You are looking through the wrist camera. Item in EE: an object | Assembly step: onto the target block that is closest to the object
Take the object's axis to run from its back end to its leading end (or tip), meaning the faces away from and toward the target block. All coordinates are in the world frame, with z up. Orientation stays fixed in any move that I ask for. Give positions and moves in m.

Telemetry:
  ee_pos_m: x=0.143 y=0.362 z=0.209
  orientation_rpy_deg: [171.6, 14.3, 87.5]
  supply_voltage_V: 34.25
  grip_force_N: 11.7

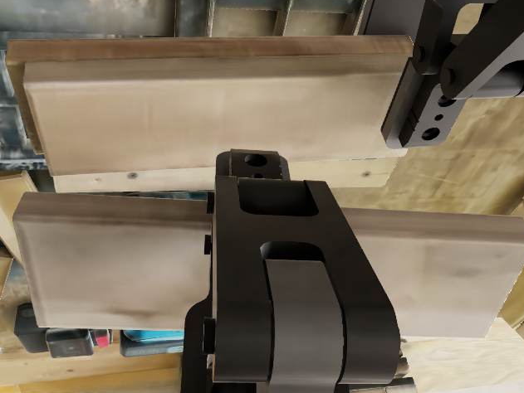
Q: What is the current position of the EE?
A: x=0.143 y=0.362 z=0.209
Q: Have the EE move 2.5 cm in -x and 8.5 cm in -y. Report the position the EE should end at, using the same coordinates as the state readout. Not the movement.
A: x=0.118 y=0.277 z=0.209
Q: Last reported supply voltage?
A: 34.25 V
